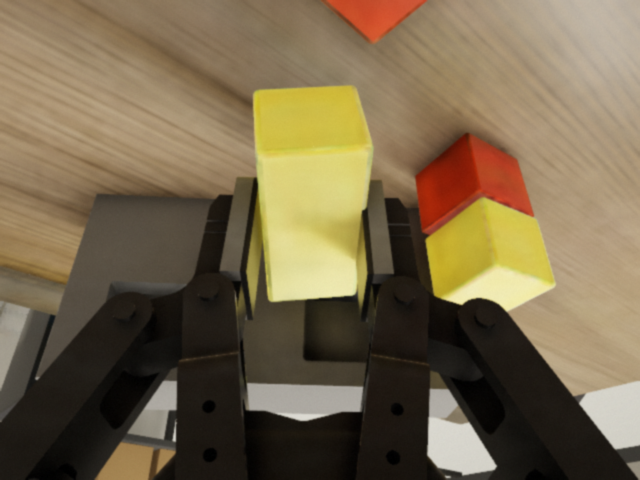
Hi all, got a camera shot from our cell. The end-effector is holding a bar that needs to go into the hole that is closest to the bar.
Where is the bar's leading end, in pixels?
(308, 266)
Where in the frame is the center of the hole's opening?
(343, 324)
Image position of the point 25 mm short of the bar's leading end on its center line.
(309, 215)
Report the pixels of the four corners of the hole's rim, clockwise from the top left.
(305, 288), (380, 291), (385, 363), (302, 360)
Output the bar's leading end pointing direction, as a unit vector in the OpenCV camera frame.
[-0.02, 0.68, 0.73]
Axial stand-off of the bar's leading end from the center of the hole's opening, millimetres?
27.2 mm
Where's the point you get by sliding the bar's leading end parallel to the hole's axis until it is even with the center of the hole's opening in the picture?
(305, 302)
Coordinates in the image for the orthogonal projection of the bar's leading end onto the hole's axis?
(351, 290)
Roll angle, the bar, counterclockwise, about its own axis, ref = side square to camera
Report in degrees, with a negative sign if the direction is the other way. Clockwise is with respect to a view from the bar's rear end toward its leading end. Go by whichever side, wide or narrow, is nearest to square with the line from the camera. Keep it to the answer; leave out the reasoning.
6
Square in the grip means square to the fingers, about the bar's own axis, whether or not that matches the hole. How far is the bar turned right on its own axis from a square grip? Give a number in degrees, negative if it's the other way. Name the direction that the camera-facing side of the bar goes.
7
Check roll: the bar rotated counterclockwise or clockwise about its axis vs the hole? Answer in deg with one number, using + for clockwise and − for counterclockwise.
-7
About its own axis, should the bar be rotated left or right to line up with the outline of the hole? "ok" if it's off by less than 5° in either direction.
left
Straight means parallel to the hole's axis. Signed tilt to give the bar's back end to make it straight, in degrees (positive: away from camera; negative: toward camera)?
-8°
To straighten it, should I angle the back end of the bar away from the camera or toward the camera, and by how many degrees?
Toward the camera, 8 degrees
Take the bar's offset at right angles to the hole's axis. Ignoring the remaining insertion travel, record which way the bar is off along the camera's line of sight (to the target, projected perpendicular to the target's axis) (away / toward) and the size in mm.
Away, 6.7 mm
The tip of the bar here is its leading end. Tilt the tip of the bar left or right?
Left
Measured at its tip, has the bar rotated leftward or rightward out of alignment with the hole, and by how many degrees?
Rightward, 3°
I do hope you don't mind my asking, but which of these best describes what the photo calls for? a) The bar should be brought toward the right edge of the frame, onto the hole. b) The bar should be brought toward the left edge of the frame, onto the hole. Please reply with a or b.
a
